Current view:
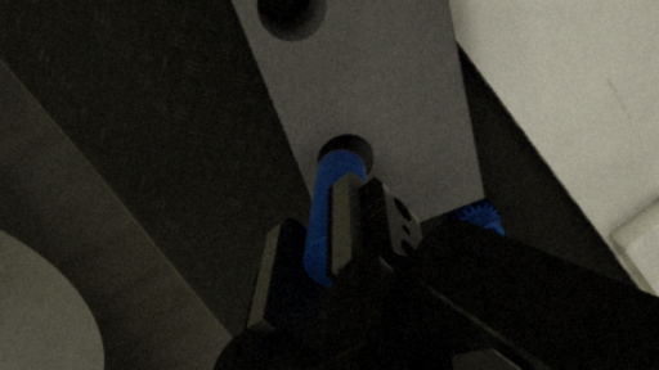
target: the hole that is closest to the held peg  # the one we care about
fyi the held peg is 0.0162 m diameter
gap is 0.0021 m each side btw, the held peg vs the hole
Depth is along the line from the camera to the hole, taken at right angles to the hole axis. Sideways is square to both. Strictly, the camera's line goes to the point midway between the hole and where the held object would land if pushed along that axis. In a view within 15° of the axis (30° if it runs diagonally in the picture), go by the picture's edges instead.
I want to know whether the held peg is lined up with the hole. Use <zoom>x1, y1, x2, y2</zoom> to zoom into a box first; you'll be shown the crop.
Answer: <zoom>270, 90, 400, 220</zoom>
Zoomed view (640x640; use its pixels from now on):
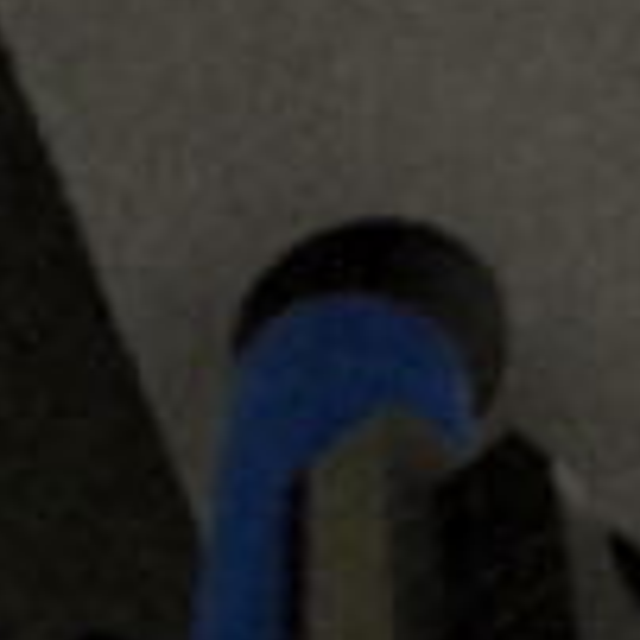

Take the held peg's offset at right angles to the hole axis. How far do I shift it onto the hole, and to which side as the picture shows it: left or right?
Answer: 2.6 mm to the right

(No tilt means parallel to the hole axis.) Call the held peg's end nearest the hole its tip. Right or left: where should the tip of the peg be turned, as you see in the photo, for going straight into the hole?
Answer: left

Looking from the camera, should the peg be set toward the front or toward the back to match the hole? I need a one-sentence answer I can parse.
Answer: It should be set toward the back.

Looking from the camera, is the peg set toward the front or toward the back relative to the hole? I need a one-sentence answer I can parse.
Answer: It is set toward the front.
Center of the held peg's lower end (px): (351, 399)
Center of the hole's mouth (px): (370, 351)
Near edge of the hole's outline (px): (316, 232)
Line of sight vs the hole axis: 29 degrees
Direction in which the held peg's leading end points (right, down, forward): [0.05, -0.48, 0.87]

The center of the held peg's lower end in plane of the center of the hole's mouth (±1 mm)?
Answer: No
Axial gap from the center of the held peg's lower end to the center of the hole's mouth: 10.3 mm
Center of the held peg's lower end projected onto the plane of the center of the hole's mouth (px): (321, 332)
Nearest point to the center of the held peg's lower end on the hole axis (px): (402, 418)
